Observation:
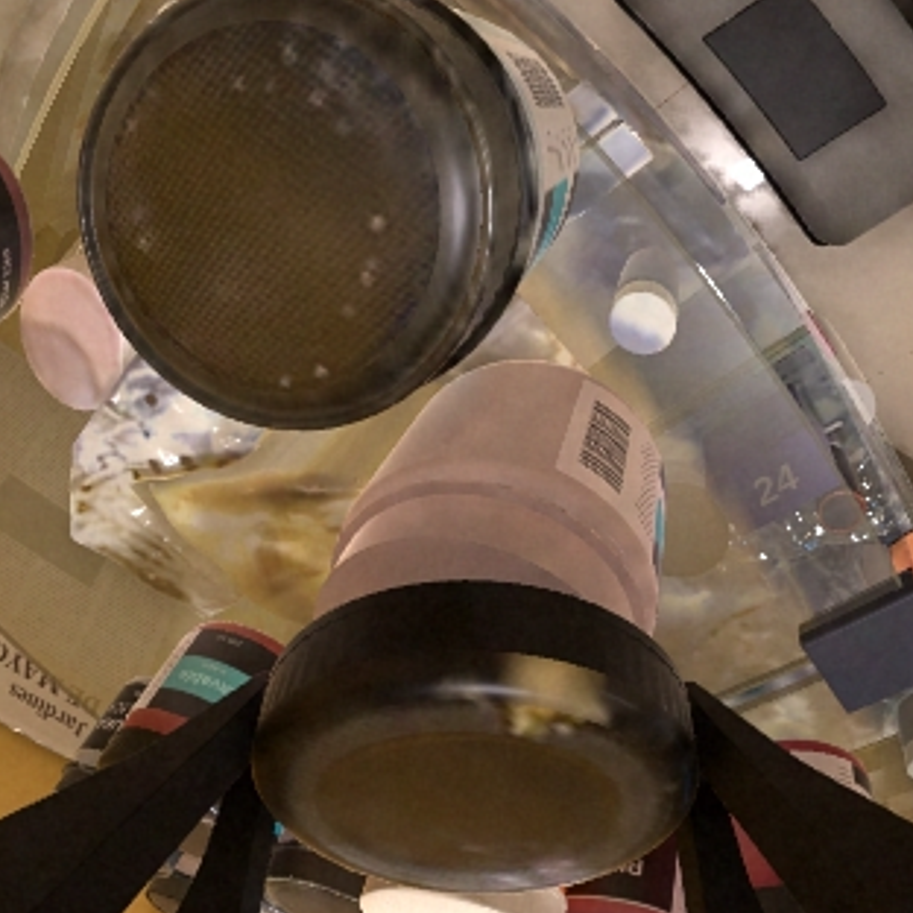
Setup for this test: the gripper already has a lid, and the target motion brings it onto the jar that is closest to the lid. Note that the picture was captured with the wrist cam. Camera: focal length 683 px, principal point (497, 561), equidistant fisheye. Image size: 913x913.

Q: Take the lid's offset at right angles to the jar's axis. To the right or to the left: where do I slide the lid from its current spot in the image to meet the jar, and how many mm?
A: To the left, 5.9 mm
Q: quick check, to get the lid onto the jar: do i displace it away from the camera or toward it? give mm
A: away from the camera, 6.8 mm
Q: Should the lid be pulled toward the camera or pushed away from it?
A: pushed
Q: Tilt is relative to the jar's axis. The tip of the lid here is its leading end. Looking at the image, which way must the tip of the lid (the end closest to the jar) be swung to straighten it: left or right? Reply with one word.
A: right
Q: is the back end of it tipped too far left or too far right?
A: right
